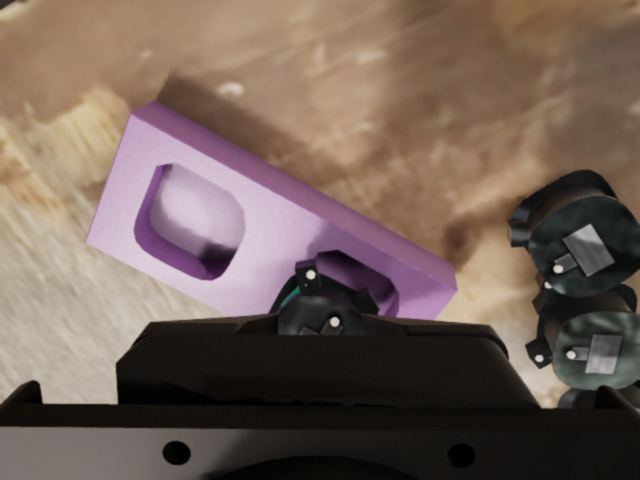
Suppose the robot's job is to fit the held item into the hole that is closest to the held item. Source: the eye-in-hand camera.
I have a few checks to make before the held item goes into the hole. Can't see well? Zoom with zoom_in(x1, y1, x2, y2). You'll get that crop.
zoom_in(170, 180, 450, 460)
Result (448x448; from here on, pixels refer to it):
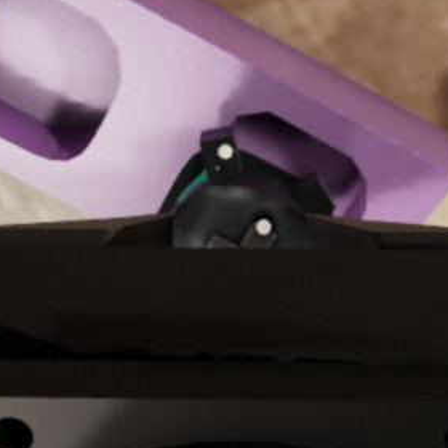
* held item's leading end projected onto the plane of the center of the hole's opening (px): (248, 202)
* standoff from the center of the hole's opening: 8.7 mm
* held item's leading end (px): (243, 223)
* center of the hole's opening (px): (277, 202)
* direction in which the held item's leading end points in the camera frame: [0.00, -0.24, 0.97]
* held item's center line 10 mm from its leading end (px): (243, 242)
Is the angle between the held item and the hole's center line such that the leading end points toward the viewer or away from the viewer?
away
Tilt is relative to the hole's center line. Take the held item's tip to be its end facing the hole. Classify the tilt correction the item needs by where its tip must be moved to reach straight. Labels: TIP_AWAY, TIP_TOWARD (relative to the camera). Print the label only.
TIP_TOWARD
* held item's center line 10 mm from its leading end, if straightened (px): (237, 250)
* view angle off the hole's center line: 33°
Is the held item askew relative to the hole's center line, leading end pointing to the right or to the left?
left
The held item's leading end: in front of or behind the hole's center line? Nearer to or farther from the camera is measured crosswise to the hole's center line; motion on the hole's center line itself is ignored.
behind
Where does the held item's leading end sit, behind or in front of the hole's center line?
behind
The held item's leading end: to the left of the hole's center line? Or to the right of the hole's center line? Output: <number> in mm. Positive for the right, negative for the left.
-6.7
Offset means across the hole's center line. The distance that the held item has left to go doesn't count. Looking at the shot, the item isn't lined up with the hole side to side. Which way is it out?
Left
